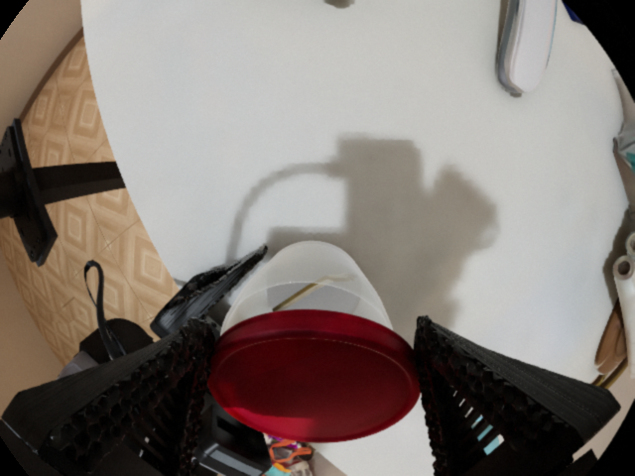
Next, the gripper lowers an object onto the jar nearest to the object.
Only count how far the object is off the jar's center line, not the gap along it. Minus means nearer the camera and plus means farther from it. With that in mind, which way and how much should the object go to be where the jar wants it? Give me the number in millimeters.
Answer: -4.2 mm
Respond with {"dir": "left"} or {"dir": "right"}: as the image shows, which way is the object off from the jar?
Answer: {"dir": "right"}
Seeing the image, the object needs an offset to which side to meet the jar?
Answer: The left
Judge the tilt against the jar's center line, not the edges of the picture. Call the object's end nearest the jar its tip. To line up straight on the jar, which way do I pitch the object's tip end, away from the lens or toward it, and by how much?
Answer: Away from the lens, 8°
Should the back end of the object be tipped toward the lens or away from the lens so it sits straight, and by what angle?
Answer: Toward the lens, 8°
